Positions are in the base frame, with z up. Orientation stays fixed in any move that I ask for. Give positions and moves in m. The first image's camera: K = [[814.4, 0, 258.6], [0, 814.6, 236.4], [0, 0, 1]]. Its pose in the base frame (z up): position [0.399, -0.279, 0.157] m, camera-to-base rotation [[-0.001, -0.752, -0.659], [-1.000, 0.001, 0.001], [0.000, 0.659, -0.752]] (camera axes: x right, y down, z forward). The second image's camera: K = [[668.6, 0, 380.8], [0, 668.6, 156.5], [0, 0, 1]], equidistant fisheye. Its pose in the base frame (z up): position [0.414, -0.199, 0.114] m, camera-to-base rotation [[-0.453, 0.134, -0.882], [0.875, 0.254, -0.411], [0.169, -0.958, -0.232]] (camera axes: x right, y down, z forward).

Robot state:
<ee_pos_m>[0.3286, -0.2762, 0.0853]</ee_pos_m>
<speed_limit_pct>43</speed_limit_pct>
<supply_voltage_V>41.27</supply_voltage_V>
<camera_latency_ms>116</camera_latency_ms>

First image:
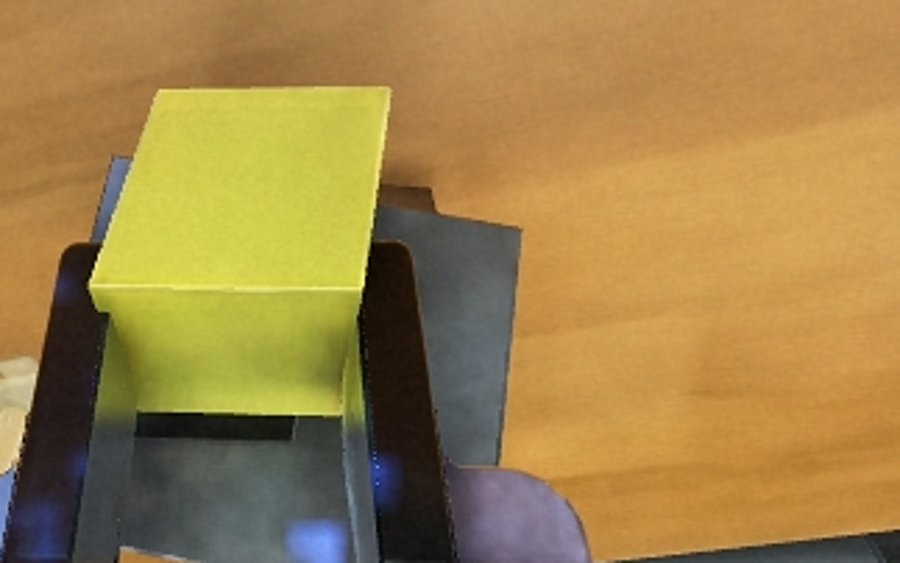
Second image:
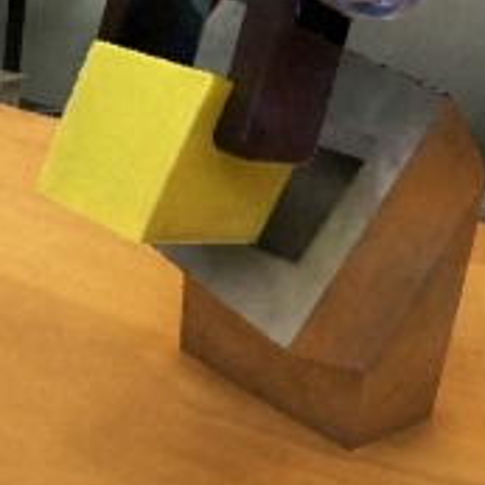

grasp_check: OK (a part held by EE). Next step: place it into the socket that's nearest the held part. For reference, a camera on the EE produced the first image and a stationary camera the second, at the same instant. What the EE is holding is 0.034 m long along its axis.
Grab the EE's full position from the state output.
[0.3286, -0.2762, 0.0853]
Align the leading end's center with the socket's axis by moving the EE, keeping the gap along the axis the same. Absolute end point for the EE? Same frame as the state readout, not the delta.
[0.3282, -0.2694, 0.0859]
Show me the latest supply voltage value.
41.27 V
